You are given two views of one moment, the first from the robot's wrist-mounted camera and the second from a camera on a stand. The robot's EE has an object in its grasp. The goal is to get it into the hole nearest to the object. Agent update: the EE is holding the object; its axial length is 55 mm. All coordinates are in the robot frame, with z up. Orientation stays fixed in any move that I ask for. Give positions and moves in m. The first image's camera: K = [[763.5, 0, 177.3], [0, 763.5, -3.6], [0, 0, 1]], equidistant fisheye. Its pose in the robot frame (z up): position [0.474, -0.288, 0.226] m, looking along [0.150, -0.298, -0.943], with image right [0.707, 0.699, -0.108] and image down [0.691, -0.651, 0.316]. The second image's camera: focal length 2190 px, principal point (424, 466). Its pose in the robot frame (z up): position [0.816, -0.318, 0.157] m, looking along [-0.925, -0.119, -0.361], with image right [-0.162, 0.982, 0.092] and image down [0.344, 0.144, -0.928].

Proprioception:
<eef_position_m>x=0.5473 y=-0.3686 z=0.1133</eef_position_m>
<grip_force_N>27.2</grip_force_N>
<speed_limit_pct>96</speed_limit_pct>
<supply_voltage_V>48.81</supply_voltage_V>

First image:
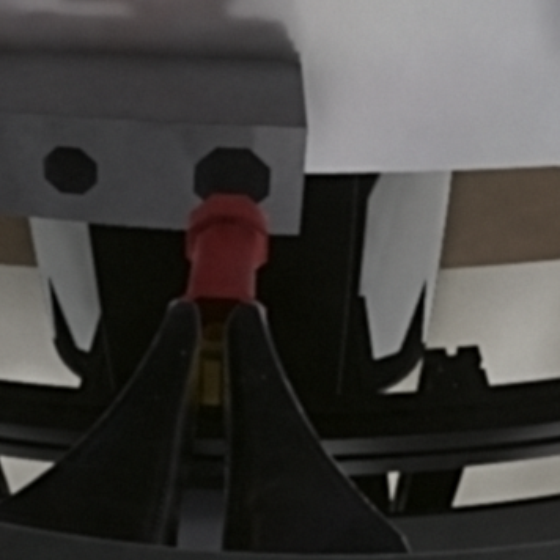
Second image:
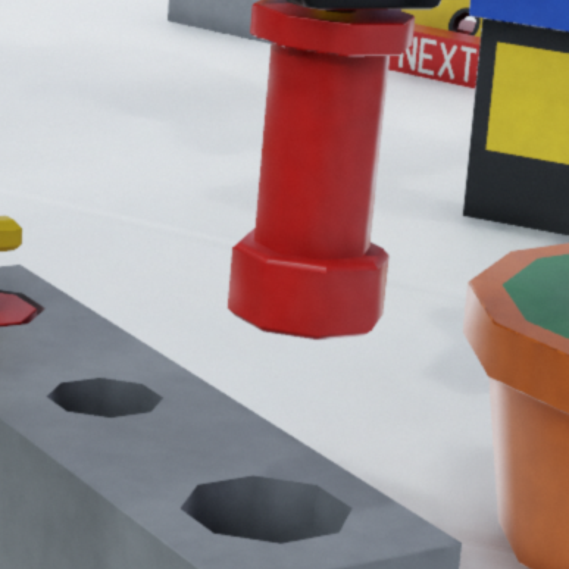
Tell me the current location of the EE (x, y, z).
x=0.5473 y=-0.3686 z=0.1133
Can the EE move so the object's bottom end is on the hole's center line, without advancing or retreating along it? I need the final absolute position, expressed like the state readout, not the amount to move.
x=0.5495 y=-0.3714 z=0.1133
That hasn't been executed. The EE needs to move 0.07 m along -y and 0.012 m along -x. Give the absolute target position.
x=0.5353 y=-0.4386 z=0.1133
